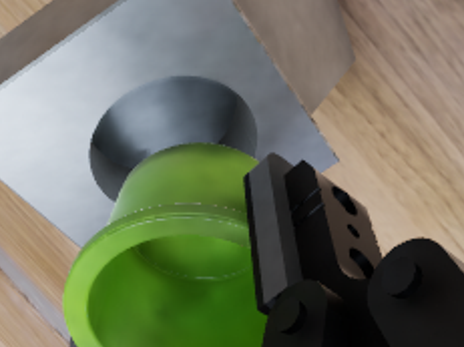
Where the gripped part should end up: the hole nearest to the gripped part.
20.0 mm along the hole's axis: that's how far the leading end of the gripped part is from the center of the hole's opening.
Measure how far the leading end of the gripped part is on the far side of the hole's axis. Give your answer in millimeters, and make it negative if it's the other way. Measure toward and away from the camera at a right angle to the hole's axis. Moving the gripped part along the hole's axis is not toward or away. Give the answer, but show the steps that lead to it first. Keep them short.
Leading end at [202, 213], hole at [175, 150]
Gap along the axis ≈ 20.0 mm
Pushed straight in, it lands at [185, 163]
Its miss has a component of 15.6 px farther from the camera
Scale that way ≈ 3.04 px/mm
Offset = 15.6 / 3.04 = 5.1 mm
Answer: 5.1
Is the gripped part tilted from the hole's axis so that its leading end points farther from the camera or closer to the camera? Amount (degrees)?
Farther, 8 deg
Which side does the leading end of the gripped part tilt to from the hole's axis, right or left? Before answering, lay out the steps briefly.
Leading end at [202, 213]
30 mm back along its center line: [194, 301]
If it were straight, that would be at [234, 306]
The difference has a component of 36.1 px left
At about 4.9 px/mm, that's 36.1 / 4.9 = 7.4 mm
Its tail end leans asin(7.4 / 30) = 14° that way, so its leading end points right
Answer: Right
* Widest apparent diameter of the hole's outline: 171 px
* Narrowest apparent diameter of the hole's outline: 136 px
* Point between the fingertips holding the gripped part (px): [200, 276]
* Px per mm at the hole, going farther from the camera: 3.1
